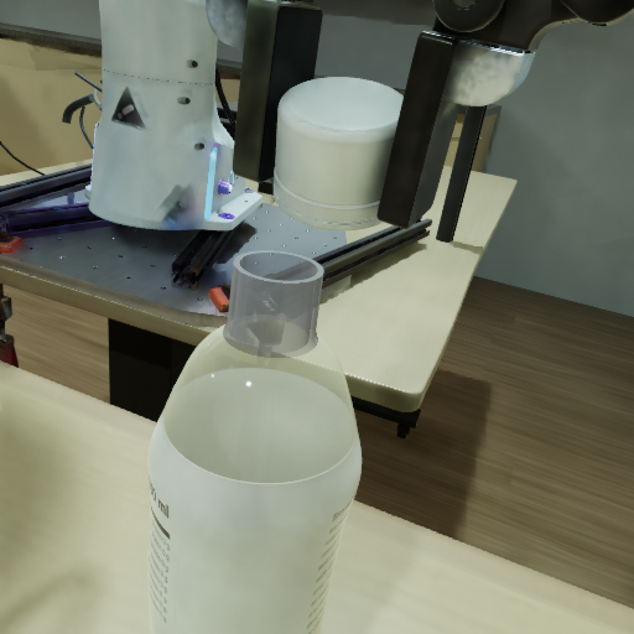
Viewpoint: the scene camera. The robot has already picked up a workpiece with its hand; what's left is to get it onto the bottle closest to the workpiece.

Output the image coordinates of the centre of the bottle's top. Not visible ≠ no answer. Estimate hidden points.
(279, 265)

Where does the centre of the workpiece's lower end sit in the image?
(338, 194)

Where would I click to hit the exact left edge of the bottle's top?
(233, 259)

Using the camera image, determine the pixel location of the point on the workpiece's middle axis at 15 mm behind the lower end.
(342, 137)

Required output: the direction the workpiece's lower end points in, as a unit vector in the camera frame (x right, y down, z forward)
[-0.04, 0.70, 0.71]

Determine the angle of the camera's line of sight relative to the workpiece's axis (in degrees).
57

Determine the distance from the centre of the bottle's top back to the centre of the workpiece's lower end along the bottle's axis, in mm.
22.9

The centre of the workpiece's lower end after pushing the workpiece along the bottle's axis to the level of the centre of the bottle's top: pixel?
(324, 280)

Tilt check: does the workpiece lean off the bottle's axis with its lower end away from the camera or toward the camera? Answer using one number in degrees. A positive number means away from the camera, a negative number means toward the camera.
20

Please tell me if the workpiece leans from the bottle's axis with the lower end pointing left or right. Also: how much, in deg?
5 deg right

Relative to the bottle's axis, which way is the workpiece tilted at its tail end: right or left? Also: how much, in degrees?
5 deg left

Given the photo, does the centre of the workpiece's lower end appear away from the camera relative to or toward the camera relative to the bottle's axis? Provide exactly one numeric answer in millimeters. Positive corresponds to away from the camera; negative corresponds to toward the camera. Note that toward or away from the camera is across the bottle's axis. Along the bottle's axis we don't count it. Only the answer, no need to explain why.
-6.4

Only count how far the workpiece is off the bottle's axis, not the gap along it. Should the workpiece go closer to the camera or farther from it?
Farther
